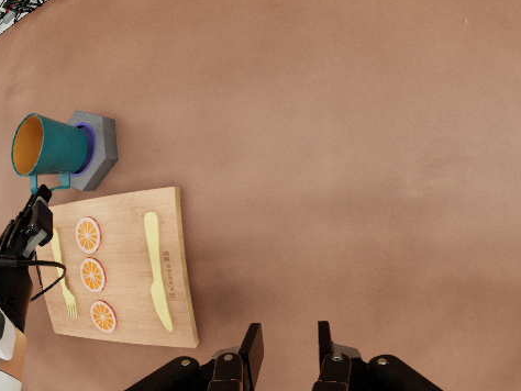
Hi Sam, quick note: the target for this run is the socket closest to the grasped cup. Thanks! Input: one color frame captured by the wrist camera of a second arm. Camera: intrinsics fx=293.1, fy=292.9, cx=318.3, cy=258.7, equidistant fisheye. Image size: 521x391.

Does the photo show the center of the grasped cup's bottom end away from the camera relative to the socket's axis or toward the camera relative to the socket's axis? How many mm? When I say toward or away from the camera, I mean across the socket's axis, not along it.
Can't tell exactly from this view: probably between 1.0 mm away and 12.0 mm away. A closer look or another angle would help.
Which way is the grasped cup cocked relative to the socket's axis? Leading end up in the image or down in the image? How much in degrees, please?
Down, 1°
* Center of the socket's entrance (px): (77, 149)
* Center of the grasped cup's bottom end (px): (73, 150)
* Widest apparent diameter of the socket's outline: 50 px
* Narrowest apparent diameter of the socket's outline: 31 px
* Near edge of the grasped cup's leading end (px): (87, 152)
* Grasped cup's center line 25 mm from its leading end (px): (62, 149)
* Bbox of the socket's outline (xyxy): [62, 125, 94, 174]
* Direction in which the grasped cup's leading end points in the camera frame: [-0.03, -0.20, 0.98]
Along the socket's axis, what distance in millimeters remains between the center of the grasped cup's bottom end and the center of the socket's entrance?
Can't tell exactly at this size: probably 0 to 35 mm. A closer look would settle it.
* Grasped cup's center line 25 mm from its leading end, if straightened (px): (62, 149)
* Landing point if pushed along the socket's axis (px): (74, 150)
